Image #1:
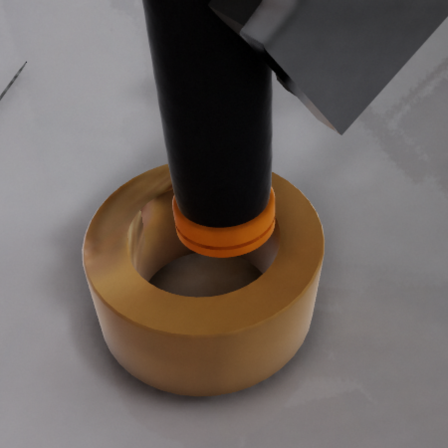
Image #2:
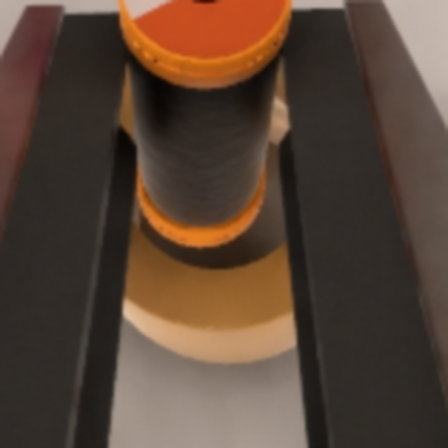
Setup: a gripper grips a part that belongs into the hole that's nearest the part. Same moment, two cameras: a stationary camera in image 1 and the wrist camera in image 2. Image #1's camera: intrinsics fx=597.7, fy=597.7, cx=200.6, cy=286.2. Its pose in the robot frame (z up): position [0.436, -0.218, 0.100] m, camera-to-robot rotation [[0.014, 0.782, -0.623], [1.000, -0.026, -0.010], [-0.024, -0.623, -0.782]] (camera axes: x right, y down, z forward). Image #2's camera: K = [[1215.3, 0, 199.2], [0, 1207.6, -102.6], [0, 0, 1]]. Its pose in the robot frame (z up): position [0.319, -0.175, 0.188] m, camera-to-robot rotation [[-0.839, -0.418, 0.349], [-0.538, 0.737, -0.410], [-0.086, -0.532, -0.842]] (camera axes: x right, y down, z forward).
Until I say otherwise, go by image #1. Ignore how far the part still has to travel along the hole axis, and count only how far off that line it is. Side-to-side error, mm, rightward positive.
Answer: 4 mm

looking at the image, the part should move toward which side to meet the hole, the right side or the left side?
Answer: the left side

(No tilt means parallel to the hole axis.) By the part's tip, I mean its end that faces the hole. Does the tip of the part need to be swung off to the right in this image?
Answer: No.

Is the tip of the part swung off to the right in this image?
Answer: Yes.

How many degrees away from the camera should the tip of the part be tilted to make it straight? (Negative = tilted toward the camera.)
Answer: 4°
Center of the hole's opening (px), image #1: (204, 236)
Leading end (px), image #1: (225, 224)
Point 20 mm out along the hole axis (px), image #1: (201, 147)
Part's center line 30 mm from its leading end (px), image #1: (212, 65)
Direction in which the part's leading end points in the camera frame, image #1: [0.09, 0.67, 0.73]
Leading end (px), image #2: (200, 186)
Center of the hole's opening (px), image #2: (216, 169)
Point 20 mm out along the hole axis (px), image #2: (204, 117)
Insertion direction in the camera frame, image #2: [0.09, 0.53, 0.84]
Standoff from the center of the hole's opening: 3 mm
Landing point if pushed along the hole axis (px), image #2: (202, 192)
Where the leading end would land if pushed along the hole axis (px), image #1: (225, 235)

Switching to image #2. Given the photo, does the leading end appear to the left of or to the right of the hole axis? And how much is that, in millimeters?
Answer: Left, 3 mm

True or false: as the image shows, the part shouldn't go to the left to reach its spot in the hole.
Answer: True
